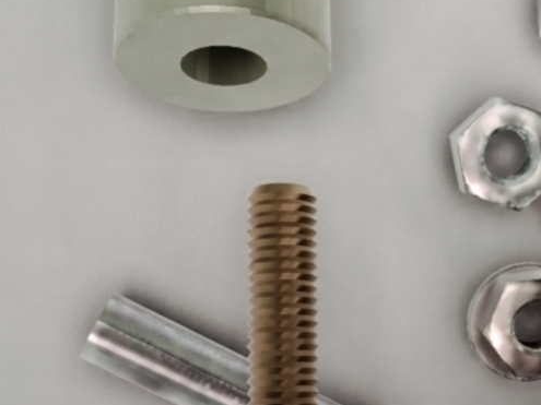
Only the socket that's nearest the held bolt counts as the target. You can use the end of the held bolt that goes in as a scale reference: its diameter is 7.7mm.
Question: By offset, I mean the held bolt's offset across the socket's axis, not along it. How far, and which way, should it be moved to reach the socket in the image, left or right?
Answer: 7 mm left

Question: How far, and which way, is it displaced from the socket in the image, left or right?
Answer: 7 mm right

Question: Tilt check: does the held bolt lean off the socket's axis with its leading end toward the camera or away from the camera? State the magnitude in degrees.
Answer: Toward, 8°

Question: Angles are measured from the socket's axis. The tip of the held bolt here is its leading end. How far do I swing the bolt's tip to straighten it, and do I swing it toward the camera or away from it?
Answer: 8°, away from the camera

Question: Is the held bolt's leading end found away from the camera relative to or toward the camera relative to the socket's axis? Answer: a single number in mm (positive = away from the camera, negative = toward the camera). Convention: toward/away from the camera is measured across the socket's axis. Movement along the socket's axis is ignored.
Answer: -3

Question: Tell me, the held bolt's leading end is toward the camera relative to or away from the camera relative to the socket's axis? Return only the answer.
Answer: Toward

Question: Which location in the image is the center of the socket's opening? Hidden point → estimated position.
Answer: [224, 66]

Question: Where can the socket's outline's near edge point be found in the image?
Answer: [222, 45]

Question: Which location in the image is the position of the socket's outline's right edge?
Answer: [267, 67]

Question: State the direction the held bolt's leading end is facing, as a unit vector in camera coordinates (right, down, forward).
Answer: [-0.03, -0.99, 0.15]

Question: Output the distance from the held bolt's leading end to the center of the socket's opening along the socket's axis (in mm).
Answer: 17 mm

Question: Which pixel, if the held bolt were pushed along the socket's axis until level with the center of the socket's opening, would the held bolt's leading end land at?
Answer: [280, 54]
